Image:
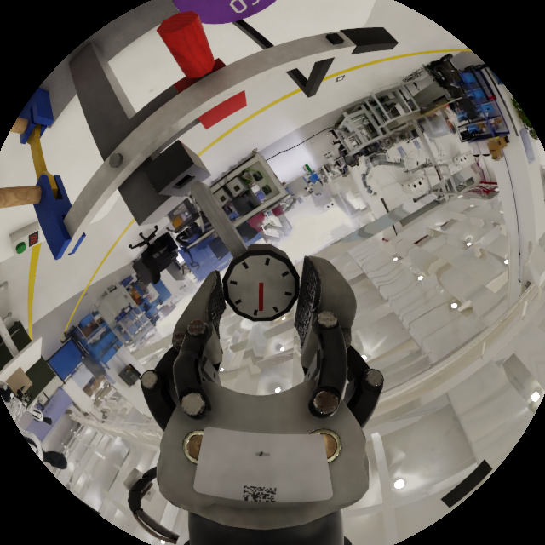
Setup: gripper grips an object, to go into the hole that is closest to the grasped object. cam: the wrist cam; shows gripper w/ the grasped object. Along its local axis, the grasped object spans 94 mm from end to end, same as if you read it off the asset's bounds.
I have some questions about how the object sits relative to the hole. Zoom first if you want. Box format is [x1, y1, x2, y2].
[150, 130, 250, 230]
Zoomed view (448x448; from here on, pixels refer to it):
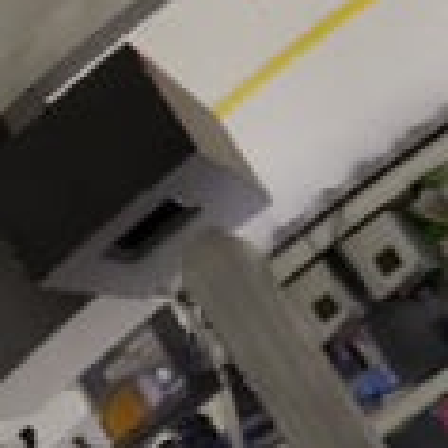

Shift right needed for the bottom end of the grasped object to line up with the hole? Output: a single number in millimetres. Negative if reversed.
-5.5

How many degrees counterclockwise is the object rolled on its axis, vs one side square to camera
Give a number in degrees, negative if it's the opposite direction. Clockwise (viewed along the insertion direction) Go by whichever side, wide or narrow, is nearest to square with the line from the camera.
12

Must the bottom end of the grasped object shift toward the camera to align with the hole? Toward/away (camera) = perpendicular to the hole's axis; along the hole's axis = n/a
no

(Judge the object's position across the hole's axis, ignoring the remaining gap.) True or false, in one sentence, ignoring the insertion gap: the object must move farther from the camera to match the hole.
True, it must move farther from the camera.

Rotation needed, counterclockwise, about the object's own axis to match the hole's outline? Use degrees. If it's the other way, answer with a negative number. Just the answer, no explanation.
-1

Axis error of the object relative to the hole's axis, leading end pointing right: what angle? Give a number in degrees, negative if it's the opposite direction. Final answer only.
1
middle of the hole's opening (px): (151, 232)
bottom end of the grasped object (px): (202, 237)
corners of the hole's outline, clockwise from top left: (100, 255), (170, 198), (198, 211), (134, 262)
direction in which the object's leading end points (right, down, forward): [-0.53, -0.80, -0.28]
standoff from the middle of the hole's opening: 7.9 mm
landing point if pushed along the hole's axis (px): (173, 191)
